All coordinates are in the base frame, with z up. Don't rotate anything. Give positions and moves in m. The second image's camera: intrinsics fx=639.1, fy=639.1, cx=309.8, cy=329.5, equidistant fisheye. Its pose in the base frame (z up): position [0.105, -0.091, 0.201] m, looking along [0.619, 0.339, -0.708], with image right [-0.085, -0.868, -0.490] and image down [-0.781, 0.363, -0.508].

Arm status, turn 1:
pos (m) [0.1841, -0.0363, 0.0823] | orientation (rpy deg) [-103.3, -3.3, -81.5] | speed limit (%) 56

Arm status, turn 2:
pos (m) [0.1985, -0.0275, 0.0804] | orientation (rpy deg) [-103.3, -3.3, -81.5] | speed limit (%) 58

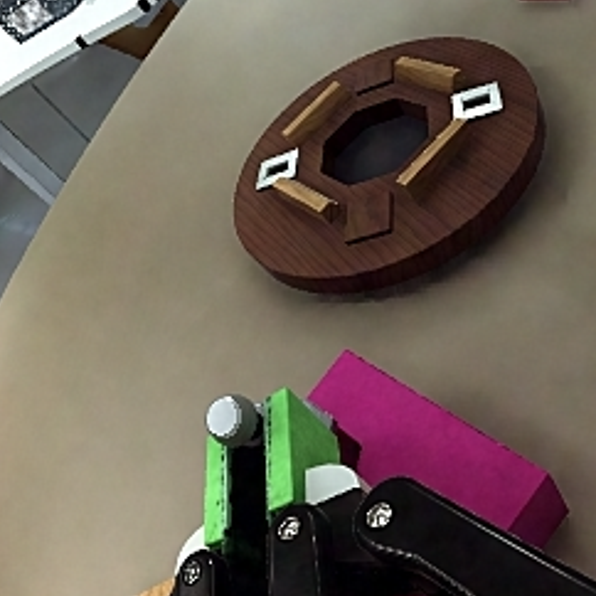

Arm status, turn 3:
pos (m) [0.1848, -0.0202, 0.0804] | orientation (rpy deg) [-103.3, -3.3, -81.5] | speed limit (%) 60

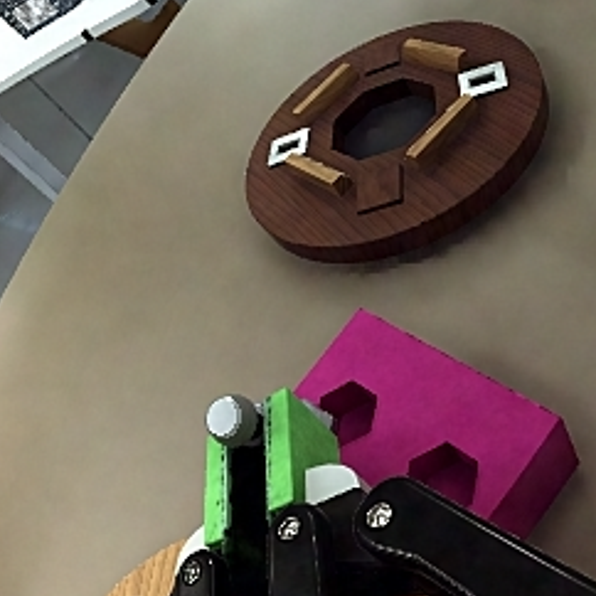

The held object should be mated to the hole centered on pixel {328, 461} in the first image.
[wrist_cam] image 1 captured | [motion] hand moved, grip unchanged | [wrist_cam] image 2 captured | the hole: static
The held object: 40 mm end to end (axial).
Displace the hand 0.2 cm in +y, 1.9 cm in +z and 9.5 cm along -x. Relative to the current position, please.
[-0.0950, 0.0020, 0.0190]
